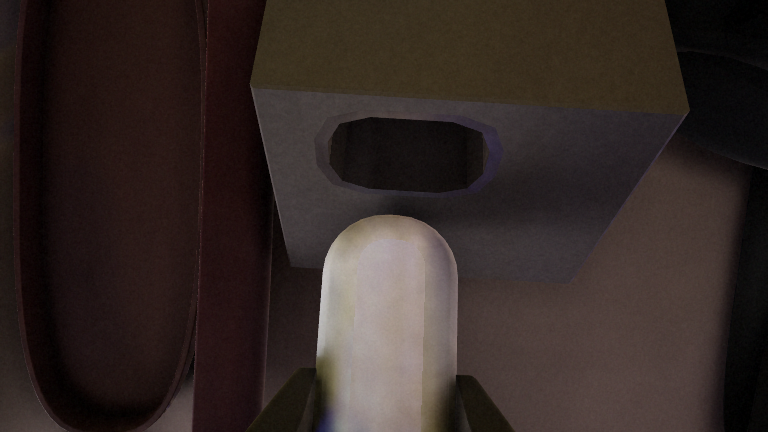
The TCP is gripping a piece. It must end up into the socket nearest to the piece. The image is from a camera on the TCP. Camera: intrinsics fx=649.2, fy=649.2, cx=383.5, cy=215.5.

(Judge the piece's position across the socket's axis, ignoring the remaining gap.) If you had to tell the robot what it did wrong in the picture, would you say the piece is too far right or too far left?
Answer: I'd say it's too far left.
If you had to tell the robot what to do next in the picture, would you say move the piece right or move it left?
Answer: I'd say move it right.
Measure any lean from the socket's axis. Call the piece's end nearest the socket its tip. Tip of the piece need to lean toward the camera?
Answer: No
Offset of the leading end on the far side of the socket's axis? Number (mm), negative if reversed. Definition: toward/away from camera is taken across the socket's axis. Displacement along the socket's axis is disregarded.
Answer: 14.7
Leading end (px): [392, 219]
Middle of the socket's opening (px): [407, 158]
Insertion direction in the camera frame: [0.05, -0.87, 0.50]
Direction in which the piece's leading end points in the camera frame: [0.05, -0.96, 0.29]
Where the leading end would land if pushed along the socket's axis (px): [393, 204]
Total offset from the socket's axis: 14.8 mm
